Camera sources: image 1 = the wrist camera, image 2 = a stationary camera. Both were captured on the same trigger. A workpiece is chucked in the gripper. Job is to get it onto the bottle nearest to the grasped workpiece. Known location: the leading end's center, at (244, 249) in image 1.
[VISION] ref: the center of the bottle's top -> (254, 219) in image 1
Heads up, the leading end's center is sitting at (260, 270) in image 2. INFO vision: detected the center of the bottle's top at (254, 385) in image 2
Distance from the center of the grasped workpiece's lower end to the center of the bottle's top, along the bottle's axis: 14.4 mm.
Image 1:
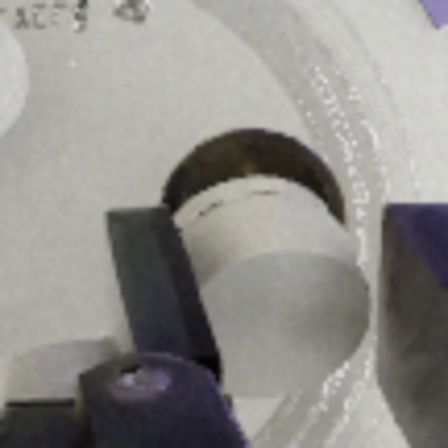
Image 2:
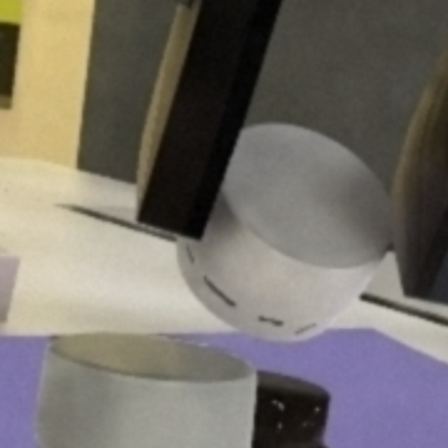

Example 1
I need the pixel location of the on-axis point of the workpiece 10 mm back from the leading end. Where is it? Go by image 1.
(267, 306)
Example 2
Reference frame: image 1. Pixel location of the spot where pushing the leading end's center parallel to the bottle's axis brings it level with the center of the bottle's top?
(241, 250)
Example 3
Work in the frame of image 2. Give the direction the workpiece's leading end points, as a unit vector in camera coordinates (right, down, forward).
[-0.34, 0.60, 0.73]
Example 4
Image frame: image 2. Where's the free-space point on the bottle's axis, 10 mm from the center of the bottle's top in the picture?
(265, 303)
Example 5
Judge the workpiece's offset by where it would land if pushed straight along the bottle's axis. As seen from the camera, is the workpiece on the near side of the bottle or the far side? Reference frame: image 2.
near
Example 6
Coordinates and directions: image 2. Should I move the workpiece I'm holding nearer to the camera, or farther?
I should move it farther.
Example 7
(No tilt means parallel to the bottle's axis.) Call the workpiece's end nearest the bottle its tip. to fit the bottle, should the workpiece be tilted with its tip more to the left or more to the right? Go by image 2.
right
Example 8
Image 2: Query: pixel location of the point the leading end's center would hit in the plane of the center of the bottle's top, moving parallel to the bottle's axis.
(243, 391)
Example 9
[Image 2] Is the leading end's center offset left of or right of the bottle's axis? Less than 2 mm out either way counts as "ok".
ok
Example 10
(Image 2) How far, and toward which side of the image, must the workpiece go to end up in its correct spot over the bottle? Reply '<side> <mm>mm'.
right 1.1mm
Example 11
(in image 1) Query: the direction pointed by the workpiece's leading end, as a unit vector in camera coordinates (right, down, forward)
[-0.11, -0.56, 0.82]
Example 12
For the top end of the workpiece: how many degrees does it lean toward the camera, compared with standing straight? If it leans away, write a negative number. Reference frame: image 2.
+38°
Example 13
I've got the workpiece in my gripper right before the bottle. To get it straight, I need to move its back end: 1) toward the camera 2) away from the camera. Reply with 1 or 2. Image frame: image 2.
2
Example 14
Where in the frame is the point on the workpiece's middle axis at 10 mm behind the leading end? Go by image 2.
(294, 213)
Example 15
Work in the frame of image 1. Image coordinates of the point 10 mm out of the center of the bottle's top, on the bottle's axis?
(257, 216)
